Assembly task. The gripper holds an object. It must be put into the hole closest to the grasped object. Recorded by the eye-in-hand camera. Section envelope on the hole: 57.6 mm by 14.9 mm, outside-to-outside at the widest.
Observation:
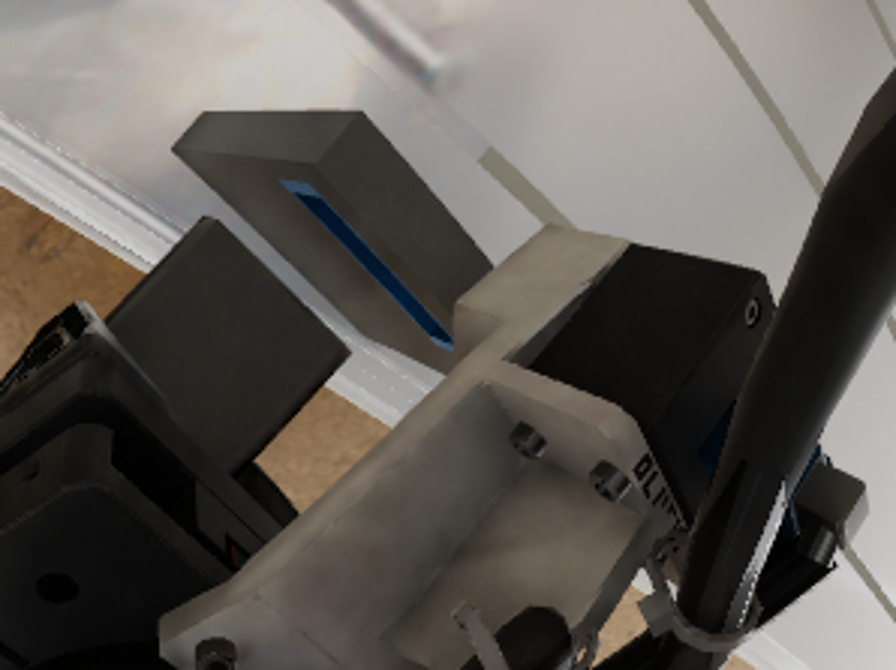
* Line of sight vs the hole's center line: 77°
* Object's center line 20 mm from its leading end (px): (229, 345)
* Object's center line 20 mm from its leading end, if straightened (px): (230, 346)
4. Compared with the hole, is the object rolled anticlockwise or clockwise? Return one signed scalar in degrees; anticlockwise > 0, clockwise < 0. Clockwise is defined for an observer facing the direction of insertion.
0
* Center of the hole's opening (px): (380, 272)
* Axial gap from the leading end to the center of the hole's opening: 17.8 mm
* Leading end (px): (281, 285)
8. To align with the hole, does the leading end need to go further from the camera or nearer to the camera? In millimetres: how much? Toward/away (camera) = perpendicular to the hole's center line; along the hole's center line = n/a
Can't tell exactly from this view: probably between 12.0 mm nearer and 2.0 mm further. A closer look or another angle would help.
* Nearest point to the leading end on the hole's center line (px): (335, 327)
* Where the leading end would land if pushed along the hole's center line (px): (326, 231)
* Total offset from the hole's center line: 17.3 mm
